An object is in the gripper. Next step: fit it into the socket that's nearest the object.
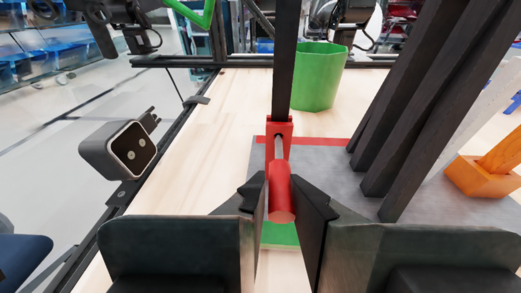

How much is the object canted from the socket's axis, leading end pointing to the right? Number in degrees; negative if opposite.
-0.5
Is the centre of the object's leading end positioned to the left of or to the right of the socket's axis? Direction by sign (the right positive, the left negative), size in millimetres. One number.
-0.3
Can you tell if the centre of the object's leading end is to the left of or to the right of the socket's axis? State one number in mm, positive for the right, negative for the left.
-0.3
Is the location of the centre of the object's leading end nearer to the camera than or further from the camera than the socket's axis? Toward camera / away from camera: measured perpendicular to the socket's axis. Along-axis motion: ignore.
Nearer
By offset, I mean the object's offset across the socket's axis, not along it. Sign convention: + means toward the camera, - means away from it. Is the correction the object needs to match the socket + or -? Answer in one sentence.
The correction is -.
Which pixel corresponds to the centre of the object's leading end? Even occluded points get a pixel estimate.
(278, 135)
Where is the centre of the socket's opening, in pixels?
(278, 137)
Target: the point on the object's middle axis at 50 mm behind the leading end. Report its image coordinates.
(280, 186)
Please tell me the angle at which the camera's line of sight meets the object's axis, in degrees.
37.7°
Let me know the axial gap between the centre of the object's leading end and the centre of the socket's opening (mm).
1.6 mm
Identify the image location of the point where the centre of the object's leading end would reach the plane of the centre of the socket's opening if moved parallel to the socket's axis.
(278, 134)
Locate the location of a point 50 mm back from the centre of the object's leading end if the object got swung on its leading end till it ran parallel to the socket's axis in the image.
(279, 186)
